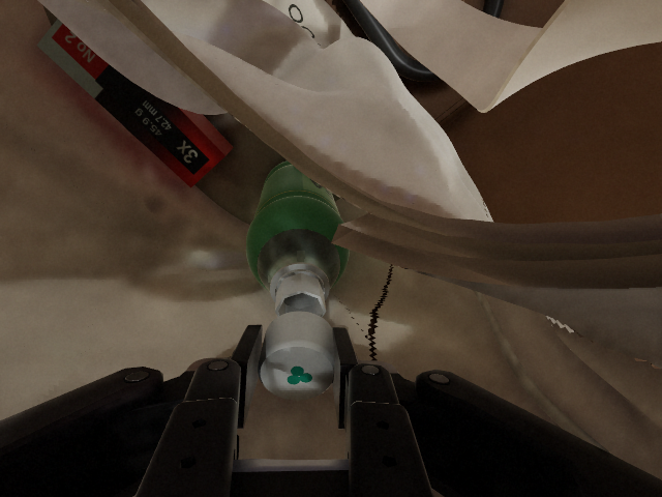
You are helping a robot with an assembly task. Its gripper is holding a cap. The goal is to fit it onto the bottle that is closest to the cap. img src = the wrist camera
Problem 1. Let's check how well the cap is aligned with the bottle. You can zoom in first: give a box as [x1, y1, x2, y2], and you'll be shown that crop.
[230, 280, 370, 420]
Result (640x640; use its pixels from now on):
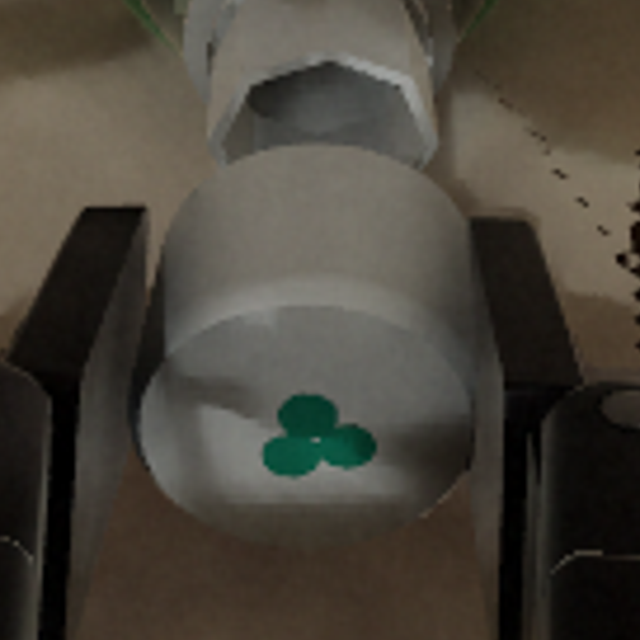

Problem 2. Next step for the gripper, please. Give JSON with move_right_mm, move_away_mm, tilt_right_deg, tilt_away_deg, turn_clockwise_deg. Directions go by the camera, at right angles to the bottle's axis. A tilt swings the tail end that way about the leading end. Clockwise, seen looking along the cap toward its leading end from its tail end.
{"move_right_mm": 0.6, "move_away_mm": 0.3, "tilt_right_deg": 4, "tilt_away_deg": 2, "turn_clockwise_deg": 0}

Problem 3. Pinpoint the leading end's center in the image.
x=320, y=273

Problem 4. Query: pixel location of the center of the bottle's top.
x=323, y=144

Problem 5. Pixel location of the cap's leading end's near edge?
x=317, y=143

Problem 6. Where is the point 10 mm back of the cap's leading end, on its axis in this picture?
x=313, y=351

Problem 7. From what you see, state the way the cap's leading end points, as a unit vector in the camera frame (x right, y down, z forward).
[-0.03, -0.42, 0.90]

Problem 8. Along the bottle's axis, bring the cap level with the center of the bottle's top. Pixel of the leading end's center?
x=317, y=143
